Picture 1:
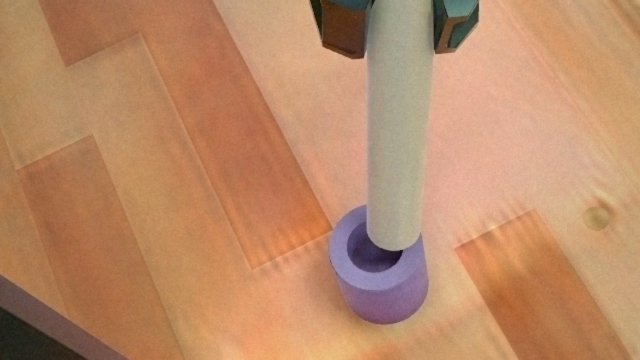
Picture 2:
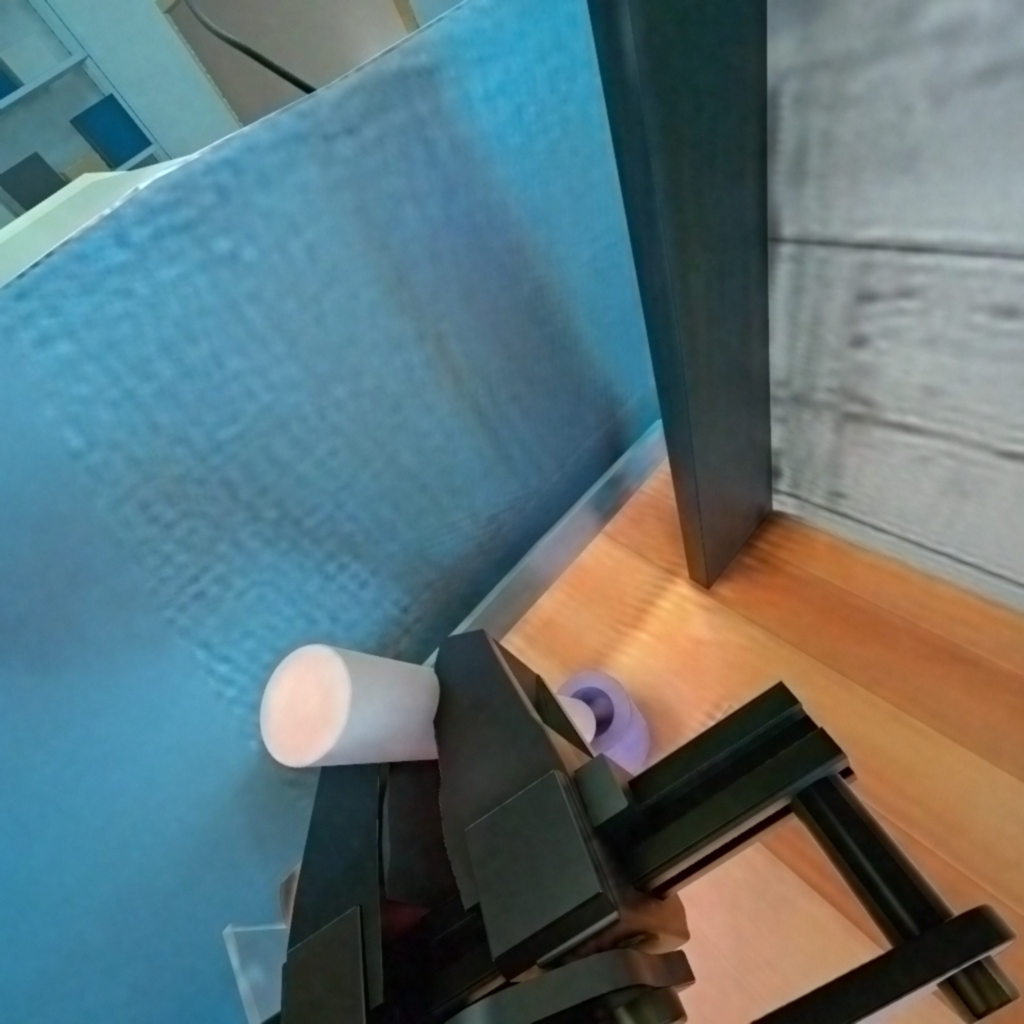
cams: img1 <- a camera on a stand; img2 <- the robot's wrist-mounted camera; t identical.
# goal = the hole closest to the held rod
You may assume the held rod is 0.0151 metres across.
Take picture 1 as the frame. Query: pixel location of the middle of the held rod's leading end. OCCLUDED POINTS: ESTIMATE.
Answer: [393, 229]

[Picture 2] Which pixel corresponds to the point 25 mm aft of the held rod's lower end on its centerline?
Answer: [545, 721]

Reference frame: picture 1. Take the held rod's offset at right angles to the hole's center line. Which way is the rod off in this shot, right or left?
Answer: It's off to the right.

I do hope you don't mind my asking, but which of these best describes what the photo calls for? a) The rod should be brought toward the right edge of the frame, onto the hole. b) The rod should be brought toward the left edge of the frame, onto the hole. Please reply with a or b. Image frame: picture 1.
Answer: b

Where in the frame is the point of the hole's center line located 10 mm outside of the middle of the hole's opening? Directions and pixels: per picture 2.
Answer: [580, 701]

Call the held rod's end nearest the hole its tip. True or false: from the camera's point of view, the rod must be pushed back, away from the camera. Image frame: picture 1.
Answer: False

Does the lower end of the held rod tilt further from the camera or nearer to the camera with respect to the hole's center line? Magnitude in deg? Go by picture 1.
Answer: 11.4 degrees nearer

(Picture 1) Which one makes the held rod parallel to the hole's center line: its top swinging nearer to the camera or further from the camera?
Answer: Nearer

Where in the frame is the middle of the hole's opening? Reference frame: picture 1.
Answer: [375, 245]

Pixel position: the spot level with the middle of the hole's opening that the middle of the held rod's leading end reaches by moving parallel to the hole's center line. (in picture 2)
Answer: [576, 727]

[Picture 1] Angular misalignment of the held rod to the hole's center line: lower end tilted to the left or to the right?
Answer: Left

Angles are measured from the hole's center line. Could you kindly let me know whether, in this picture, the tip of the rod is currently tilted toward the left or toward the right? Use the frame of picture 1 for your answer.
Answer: The tip is tilted toward the left.

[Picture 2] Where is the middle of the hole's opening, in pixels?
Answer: [589, 711]

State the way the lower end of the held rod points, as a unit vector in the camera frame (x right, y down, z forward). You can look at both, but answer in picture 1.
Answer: [0.04, 0.63, 0.78]

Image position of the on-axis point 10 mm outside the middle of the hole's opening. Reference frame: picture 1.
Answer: [371, 232]

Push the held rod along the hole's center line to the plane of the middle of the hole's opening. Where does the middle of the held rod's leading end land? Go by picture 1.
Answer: [394, 235]

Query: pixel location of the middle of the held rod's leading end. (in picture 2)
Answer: [572, 724]

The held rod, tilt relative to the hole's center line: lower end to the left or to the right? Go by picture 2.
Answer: Right

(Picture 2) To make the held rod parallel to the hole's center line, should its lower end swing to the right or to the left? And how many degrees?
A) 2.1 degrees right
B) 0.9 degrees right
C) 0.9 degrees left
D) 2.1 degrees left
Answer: D
